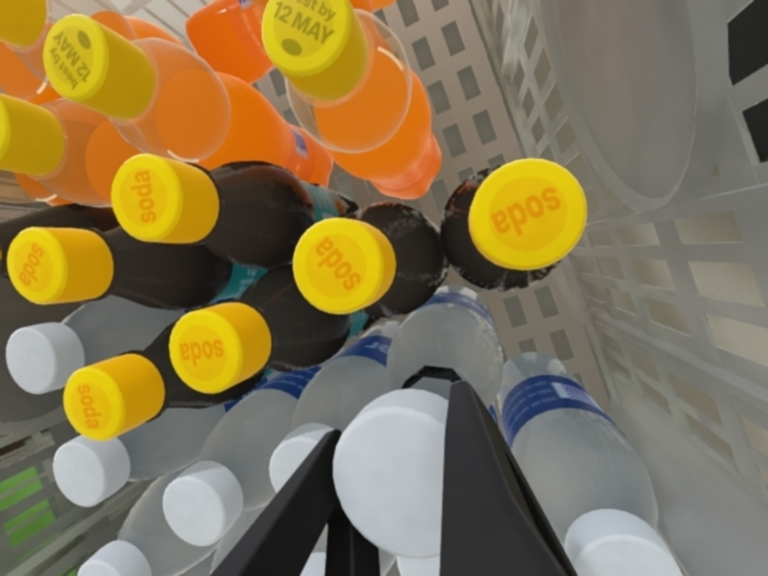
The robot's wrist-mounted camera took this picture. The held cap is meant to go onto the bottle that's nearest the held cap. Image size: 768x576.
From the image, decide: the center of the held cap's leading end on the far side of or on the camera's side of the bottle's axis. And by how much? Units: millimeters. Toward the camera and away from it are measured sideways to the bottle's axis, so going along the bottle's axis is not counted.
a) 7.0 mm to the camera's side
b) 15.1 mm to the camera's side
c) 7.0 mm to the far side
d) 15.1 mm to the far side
a

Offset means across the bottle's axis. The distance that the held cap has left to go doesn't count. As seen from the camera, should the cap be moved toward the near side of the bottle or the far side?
far

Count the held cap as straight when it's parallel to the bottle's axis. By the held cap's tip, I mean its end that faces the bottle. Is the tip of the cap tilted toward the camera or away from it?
away

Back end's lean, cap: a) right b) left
b

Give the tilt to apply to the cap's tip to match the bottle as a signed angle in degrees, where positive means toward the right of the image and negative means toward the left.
-7°

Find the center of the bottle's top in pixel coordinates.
[434, 408]

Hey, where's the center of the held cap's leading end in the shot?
[416, 455]

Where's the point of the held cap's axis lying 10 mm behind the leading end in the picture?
[403, 480]

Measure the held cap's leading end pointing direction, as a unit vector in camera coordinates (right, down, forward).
[0.32, -0.04, 0.95]

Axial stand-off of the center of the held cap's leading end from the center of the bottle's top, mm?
40.6 mm

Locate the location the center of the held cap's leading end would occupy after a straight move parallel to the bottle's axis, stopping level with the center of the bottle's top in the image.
[433, 387]

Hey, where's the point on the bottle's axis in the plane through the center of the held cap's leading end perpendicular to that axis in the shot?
[417, 486]

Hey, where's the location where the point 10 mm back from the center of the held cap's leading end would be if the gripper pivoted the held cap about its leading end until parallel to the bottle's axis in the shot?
[408, 484]

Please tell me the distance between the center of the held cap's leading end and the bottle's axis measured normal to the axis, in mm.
7.2 mm
